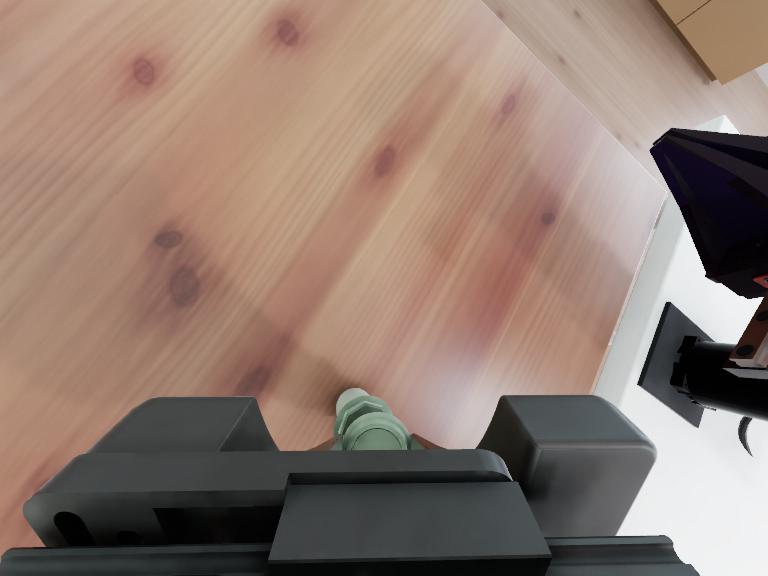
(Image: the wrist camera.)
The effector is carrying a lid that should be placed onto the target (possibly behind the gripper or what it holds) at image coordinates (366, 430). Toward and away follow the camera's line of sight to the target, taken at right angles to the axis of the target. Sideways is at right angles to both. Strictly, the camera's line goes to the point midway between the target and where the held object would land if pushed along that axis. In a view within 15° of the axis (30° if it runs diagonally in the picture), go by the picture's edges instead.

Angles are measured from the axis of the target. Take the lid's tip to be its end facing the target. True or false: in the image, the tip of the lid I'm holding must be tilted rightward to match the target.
False

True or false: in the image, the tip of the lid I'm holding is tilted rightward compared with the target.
True

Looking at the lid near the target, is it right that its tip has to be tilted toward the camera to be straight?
Yes

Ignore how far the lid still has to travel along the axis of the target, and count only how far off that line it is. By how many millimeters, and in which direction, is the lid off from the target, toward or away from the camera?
3.5 mm away from the camera

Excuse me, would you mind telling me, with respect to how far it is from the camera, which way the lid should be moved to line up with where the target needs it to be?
Nearer the camera
